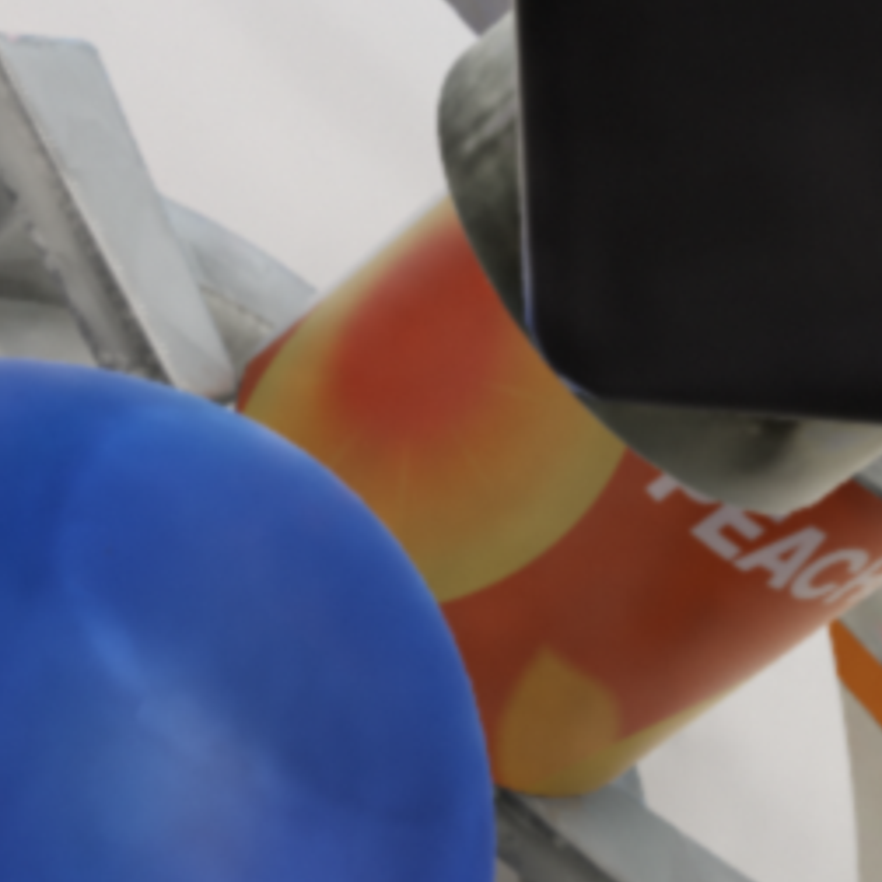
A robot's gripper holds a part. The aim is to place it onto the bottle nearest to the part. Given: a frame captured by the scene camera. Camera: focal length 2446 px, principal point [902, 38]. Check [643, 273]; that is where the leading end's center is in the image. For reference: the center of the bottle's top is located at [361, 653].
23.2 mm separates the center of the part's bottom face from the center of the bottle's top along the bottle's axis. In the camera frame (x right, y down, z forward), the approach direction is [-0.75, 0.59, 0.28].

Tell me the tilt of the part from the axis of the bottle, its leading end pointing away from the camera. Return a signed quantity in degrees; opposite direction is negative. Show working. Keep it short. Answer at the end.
If it were straight, the part would be seen about 65° from end-on
It's seen about 65° from end-on
Its tail end leans 65 - 65 = 0°
So: 0
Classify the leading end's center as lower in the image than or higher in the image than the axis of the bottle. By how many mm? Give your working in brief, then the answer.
Leading end at [643, 273], bottle at [361, 653]
Gap along the axis ≈ 23.2 mm
Pushed straight on, it lands at [289, 550]
Its miss has a component of 126.0 px up in the image
Scale that way ≈ 21.12 px/mm
Offset = 126.0 / 21.12 = 6.0 mm
So: 6.0 mm higher
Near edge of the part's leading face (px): [528, 351]
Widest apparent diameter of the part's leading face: 568 px
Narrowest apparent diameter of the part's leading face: 249 px
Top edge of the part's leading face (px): [471, 49]
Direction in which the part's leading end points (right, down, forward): [-0.75, 0.59, 0.30]
